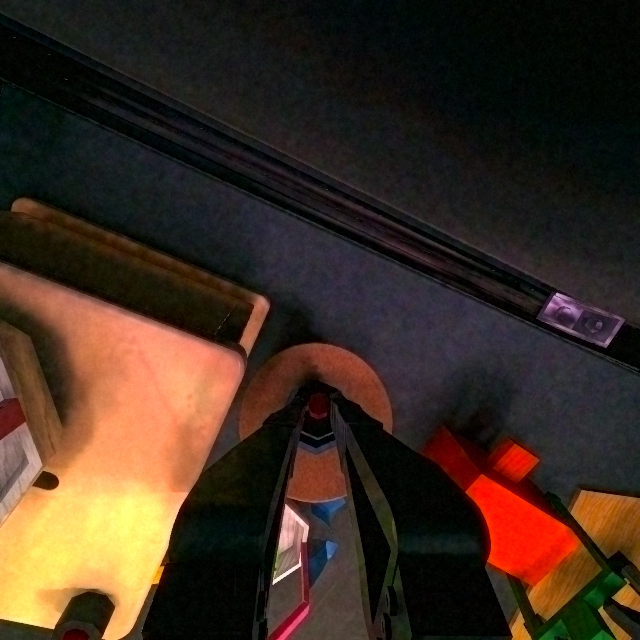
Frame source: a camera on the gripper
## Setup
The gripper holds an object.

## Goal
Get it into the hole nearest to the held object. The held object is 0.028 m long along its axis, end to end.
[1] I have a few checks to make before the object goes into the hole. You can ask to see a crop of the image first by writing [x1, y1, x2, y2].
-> [240, 350, 380, 490]
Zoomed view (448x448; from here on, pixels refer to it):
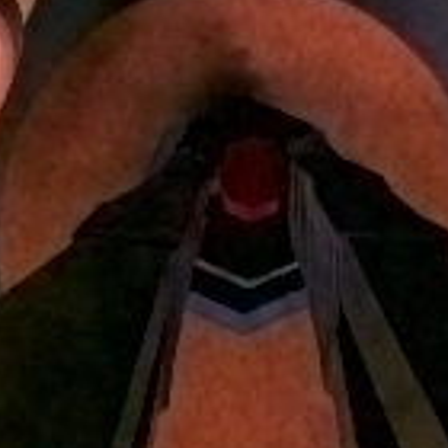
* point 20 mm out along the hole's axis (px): (249, 200)
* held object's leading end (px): (248, 200)
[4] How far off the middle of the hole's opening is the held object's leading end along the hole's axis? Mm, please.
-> Unclear from nearly end-on: probably 0 to 9 mm. A look from the side would help.
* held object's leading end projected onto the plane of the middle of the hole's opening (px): (247, 200)
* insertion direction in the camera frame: [-0.04, 0.35, 0.94]
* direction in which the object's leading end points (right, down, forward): [-0.03, 0.39, 0.92]
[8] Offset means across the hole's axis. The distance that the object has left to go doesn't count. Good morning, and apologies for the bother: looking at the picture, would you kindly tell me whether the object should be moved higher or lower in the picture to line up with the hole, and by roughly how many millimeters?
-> Lower, by 2 mm
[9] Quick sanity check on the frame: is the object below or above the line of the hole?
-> Above
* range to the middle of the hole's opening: 17.4 cm
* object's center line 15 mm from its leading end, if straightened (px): (252, 191)
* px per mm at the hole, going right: 6.4
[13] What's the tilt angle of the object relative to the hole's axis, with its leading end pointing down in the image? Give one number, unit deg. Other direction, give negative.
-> +2.6
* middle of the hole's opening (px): (244, 211)
